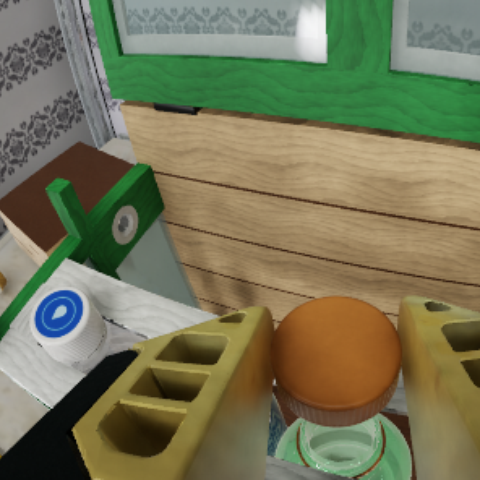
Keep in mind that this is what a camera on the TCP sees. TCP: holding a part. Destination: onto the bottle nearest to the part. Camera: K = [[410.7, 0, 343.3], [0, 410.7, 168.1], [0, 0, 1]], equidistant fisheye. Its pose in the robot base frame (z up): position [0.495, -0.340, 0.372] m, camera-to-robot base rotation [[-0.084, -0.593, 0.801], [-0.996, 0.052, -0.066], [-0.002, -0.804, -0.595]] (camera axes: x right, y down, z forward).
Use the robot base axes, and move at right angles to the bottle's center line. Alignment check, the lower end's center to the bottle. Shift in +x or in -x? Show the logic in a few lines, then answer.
Move right ≈ 0.4 mm, along [-0.05, -1.00, 0.00]
Move away from the camera ≈ -4.7 mm, along [1.00, -0.05, 0.00]
x: 0.4 × -0.05 + -4.7 × 1.0 = -4.7 mm
Answer: -x
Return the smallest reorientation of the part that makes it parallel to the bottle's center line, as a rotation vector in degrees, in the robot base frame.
[0, 1, 0]
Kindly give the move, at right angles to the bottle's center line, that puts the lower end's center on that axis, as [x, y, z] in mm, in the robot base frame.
[-4.7, -0.1, 0.0]
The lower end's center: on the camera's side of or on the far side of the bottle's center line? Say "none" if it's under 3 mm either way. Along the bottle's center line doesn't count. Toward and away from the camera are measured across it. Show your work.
Lower end at (336, 370), bottle at (340, 429)
Gap along the axis ≈ 35.6 mm
Pushed straight on, it lands at (338, 416)
Its miss has a component of 13.5 px away from the camera
Scale that way ≈ 2.87 px/mm
Offset = 13.5 / 2.87 = 4.7 mm
Answer: far side
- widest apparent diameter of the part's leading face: 124 px
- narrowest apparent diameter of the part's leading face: 108 px
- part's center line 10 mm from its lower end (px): (335, 352)
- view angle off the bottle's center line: 17 degrees
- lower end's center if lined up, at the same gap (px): (338, 387)
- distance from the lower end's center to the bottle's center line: 4.7 mm
